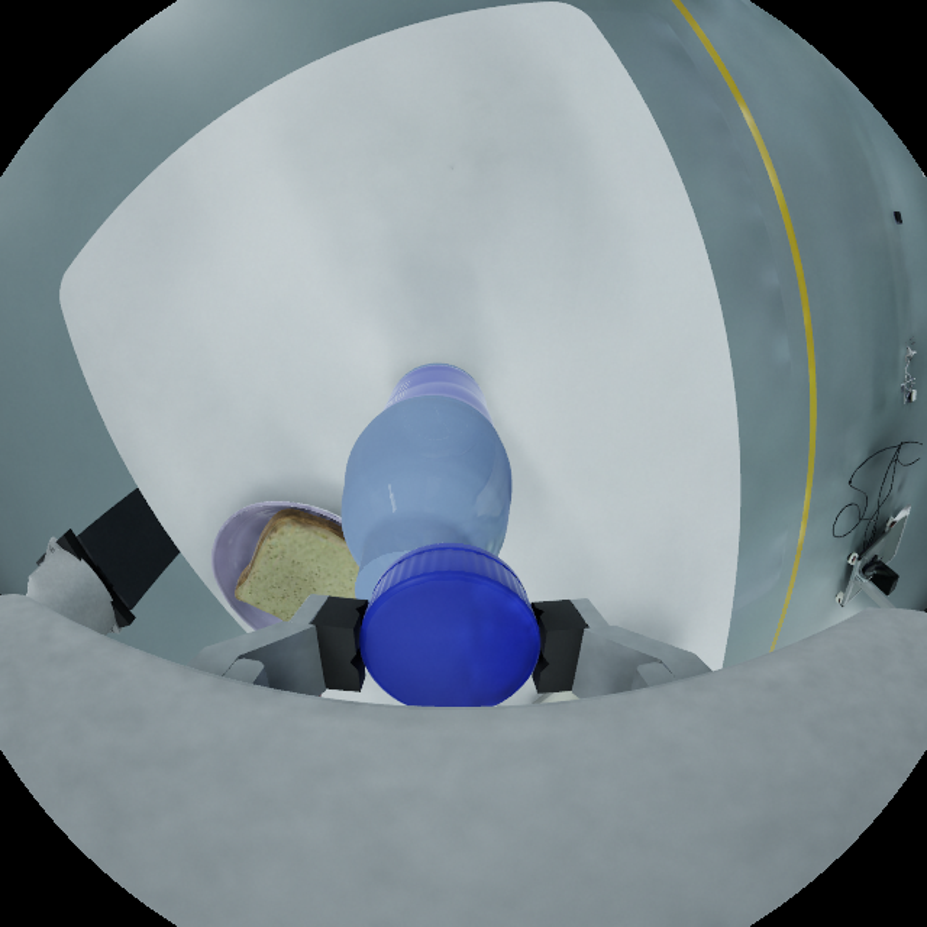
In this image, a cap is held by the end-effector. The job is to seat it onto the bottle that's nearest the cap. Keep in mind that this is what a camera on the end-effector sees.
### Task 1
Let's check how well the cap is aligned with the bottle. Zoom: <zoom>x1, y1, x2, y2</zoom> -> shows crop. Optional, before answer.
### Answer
<zoom>310, 460, 600, 750</zoom>
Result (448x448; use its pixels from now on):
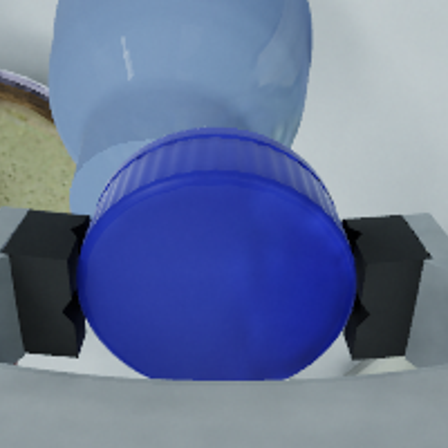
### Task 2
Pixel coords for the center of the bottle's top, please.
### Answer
(166, 216)
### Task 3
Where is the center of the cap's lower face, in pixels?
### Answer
(215, 239)
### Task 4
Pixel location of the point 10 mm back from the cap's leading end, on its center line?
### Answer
(215, 270)
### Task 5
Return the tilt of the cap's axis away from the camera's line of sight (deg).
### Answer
29
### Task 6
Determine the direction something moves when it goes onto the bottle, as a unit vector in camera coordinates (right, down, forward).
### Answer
[-0.04, -0.39, 0.92]
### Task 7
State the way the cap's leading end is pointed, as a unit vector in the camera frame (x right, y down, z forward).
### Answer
[-0.03, -0.10, 0.99]
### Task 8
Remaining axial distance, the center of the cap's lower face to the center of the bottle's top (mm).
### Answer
7 mm
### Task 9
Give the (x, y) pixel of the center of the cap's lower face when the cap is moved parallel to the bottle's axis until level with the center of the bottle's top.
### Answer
(215, 209)
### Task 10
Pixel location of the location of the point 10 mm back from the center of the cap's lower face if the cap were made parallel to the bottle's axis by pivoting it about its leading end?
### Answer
(216, 285)
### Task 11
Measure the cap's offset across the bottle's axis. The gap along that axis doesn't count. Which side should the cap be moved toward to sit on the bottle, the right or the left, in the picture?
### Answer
left
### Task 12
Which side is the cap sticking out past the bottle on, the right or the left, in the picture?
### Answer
right
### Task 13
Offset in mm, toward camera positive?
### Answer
2 mm
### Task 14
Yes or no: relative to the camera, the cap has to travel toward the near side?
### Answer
No
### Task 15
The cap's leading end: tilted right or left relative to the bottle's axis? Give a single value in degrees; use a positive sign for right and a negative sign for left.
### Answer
+2
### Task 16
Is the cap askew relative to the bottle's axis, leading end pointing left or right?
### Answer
right
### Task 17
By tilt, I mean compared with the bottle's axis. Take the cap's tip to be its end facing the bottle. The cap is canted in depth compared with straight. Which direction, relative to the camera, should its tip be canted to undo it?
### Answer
Toward the camera
